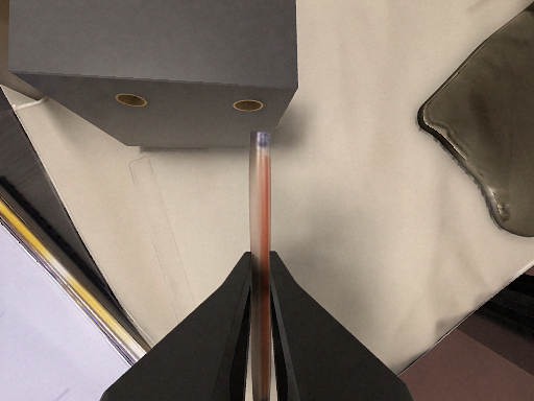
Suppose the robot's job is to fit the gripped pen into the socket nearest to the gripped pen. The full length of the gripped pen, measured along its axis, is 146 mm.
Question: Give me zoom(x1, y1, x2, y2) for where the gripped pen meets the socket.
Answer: zoom(190, 80, 340, 230)
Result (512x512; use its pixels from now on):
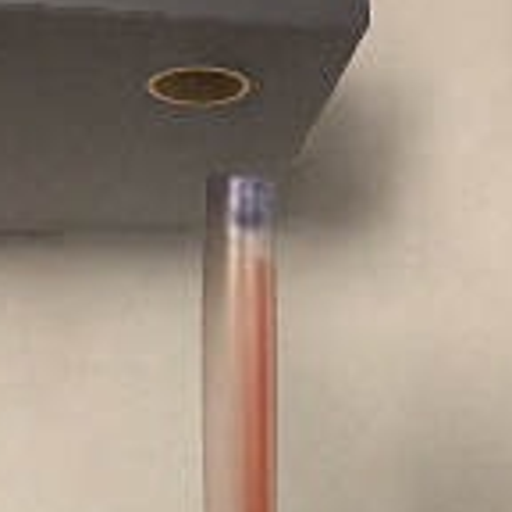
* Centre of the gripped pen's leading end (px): (239, 178)
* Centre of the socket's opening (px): (198, 86)
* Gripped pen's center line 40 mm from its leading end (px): (240, 475)
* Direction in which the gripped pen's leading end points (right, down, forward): [0.00, -1.00, -0.05]
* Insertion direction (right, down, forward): [-0.02, -1.00, 0.04]
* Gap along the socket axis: 10.5 mm
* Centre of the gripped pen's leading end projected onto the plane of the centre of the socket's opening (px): (238, 101)

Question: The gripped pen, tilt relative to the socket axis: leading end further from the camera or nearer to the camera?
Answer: Nearer

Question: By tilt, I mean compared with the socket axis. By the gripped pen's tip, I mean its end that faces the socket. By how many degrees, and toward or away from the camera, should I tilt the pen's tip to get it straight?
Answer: 5.4 degrees, away from the camera.

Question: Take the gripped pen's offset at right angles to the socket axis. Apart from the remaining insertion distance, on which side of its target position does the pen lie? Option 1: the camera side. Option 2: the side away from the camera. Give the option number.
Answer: 2

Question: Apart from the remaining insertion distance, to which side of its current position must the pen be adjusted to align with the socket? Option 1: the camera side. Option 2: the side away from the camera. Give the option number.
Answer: 1
